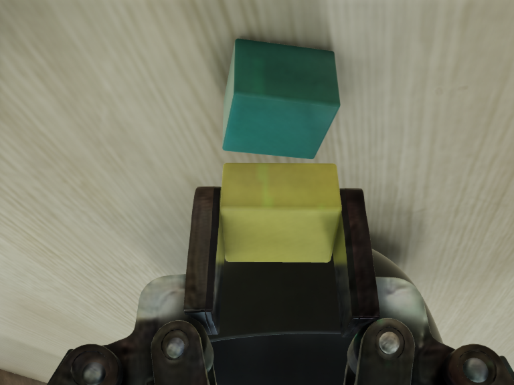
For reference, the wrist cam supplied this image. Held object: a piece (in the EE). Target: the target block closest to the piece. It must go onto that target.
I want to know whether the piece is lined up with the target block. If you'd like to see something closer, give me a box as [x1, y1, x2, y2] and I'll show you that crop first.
[170, 0, 450, 280]
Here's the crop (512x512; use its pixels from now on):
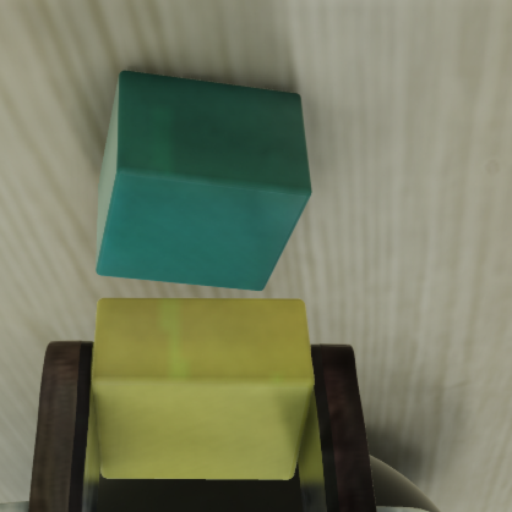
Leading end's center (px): (198, 350)
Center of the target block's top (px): (197, 238)
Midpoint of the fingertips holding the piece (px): (199, 364)
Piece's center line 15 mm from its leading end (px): (200, 425)
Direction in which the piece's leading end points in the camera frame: [0.01, -0.79, 0.62]
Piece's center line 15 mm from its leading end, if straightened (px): (200, 432)
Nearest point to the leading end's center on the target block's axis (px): (201, 362)
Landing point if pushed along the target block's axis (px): (194, 224)

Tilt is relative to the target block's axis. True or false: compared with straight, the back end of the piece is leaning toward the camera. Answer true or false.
true

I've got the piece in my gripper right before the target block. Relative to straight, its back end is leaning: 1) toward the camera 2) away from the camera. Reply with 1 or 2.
1

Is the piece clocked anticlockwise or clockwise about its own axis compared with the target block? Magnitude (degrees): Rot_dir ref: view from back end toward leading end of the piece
Anticlockwise, 10 degrees

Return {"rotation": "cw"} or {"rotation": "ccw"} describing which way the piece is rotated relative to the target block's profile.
{"rotation": "ccw"}

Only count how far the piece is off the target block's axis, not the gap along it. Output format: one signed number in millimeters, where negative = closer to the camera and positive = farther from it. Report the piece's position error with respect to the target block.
-4.0

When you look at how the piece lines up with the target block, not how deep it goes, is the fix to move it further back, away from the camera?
Yes

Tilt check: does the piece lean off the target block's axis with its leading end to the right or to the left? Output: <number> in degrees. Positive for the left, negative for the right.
0

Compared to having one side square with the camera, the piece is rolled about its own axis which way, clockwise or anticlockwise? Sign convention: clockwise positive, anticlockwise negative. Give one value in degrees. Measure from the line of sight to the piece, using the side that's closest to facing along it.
3
